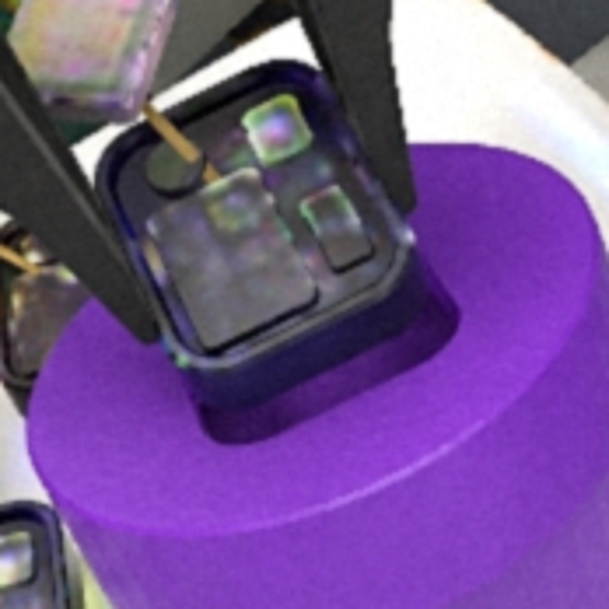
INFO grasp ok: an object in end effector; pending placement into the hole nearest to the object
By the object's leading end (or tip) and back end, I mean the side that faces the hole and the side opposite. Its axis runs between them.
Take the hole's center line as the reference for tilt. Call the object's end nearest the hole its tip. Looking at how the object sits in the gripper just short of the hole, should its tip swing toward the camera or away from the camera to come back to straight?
Its tip should swing 26° toward the camera.
